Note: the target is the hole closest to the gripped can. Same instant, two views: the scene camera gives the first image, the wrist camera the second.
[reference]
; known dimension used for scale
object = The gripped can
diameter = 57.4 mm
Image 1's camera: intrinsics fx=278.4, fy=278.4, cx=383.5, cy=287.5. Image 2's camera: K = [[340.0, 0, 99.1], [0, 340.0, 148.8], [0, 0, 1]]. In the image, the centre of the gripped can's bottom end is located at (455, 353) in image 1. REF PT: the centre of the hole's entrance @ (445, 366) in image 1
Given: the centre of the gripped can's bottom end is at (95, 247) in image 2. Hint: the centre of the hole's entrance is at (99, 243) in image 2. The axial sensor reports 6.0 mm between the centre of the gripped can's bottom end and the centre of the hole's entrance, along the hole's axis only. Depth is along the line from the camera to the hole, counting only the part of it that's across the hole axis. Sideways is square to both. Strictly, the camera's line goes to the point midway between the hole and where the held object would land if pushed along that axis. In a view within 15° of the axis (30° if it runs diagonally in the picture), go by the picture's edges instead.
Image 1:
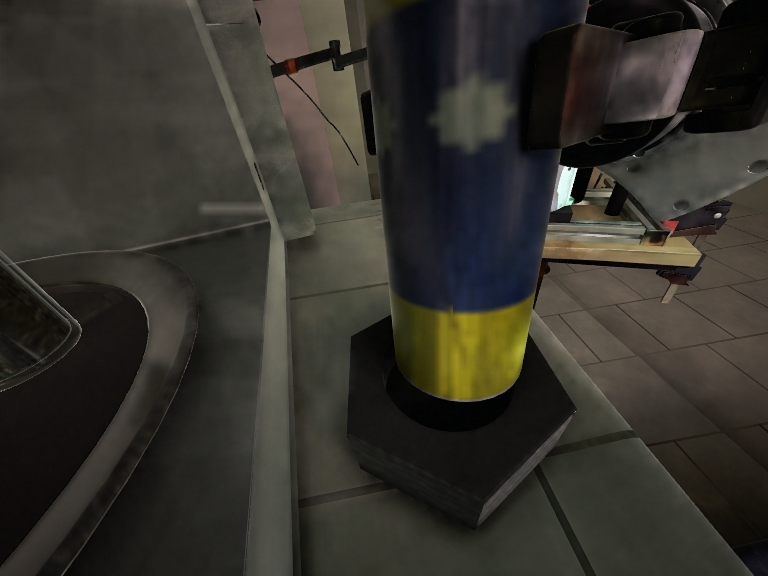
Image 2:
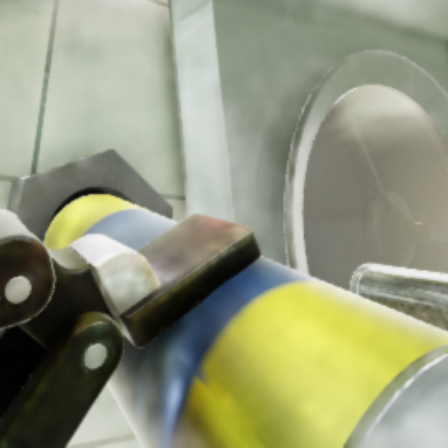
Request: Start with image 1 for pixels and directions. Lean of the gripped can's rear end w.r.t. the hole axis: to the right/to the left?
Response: left

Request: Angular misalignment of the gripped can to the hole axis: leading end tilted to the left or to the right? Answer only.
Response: right

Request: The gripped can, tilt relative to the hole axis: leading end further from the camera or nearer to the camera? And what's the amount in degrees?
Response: 10.5° nearer

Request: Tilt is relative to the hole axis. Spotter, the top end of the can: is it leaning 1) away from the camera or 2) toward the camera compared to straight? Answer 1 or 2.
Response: 1

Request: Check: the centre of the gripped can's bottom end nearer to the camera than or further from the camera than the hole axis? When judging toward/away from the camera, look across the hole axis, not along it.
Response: further

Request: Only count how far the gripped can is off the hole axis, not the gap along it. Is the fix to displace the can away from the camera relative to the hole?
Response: No

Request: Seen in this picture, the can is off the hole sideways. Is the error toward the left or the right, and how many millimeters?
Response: Toward the right, 4.1 mm

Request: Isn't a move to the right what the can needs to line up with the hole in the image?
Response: No
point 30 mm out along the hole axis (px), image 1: (447, 322)
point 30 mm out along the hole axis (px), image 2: (125, 250)
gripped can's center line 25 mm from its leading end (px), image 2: (113, 263)
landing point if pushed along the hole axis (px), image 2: (90, 246)
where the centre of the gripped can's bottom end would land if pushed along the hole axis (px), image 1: (454, 361)
